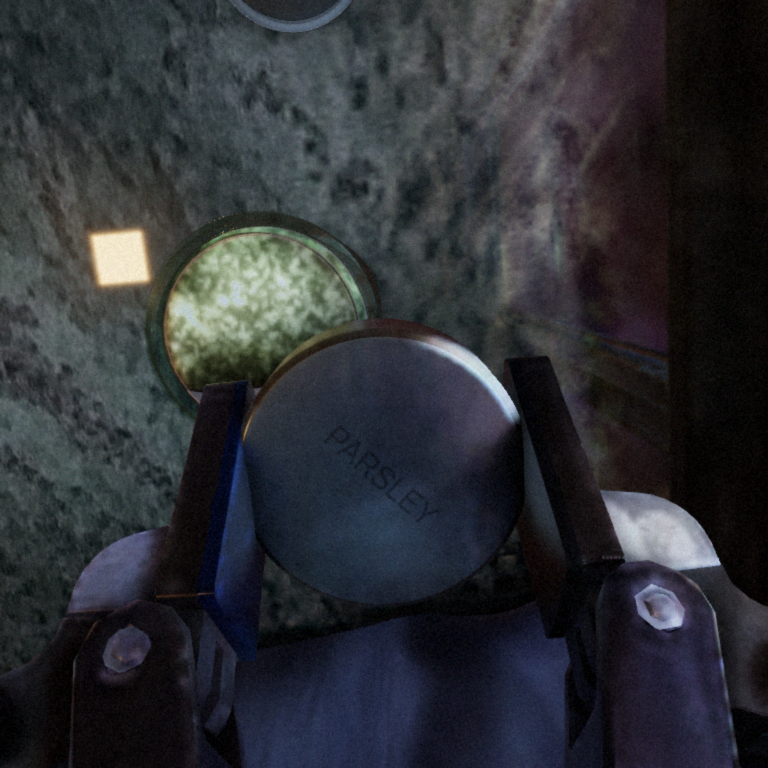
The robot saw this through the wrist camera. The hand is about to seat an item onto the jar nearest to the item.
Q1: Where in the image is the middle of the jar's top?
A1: x=257, y=336

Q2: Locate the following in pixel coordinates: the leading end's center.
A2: x=381, y=448

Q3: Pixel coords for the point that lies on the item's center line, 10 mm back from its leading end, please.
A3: x=382, y=469

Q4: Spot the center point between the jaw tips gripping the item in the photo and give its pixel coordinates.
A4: x=378, y=400

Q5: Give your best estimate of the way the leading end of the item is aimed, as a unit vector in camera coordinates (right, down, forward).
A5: [-0.01, -0.21, 0.98]

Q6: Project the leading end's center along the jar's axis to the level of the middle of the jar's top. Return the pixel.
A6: x=381, y=438

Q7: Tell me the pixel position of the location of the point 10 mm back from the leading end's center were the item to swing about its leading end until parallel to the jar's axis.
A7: x=382, y=467

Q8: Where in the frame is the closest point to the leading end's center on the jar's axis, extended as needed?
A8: x=249, y=340

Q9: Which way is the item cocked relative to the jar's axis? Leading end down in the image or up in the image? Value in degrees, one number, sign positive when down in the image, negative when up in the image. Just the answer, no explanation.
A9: -1

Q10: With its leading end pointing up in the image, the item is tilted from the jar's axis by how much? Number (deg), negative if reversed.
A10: 1

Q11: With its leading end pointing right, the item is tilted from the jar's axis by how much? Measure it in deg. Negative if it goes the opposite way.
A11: 0

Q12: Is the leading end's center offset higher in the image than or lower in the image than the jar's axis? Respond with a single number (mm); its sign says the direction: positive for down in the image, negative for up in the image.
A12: 18.5

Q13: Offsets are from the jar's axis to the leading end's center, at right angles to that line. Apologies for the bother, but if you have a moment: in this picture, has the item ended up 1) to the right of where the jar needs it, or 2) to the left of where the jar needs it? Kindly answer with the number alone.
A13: 1

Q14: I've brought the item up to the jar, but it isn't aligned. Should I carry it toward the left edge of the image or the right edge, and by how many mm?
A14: The left edge, 21.7 mm

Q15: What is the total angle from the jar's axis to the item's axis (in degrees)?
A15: 1
